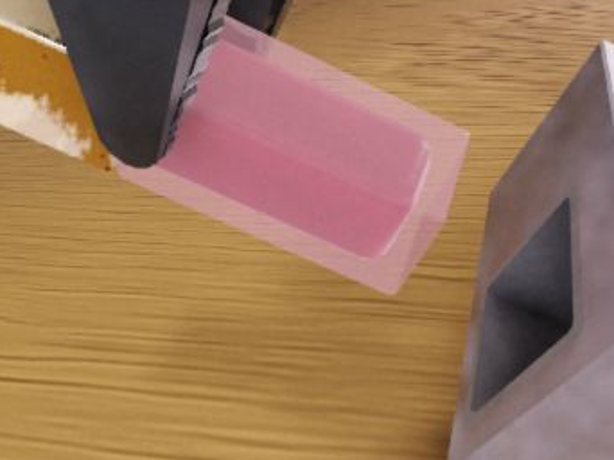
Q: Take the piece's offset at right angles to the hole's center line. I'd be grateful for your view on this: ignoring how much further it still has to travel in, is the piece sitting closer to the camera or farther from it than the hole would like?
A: farther

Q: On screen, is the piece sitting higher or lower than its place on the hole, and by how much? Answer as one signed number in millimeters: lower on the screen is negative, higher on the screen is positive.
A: +6 mm

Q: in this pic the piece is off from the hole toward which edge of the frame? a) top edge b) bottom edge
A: a

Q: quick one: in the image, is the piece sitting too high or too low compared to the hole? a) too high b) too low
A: a
